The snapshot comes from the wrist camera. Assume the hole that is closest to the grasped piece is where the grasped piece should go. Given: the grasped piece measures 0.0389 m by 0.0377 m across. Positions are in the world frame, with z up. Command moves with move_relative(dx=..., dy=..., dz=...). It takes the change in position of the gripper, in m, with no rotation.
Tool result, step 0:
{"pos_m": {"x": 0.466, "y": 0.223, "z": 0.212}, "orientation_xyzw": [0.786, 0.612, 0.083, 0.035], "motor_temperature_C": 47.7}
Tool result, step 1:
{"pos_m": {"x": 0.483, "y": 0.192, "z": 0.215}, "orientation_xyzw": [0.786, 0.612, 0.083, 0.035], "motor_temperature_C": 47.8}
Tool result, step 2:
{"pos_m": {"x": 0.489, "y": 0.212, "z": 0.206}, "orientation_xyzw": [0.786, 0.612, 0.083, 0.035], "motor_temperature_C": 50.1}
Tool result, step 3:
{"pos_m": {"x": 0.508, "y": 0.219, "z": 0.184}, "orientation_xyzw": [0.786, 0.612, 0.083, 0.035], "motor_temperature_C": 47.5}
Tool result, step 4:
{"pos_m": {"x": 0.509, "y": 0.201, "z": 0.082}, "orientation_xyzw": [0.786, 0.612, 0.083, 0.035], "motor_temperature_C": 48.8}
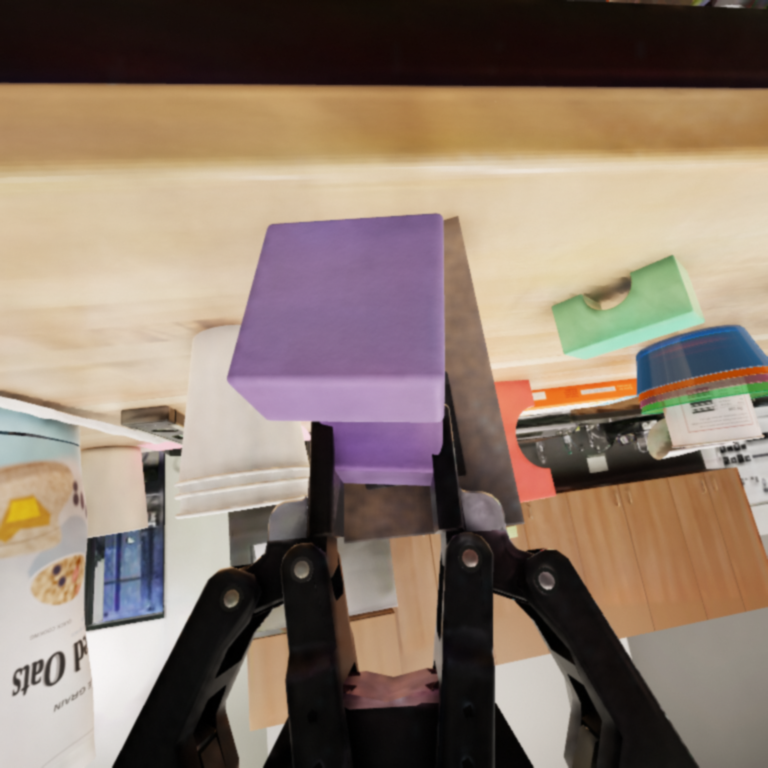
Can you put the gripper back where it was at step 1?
move_relative(dx=-0.026, dy=-0.009, dz=0.133)
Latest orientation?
[0.786, 0.612, 0.083, 0.035]
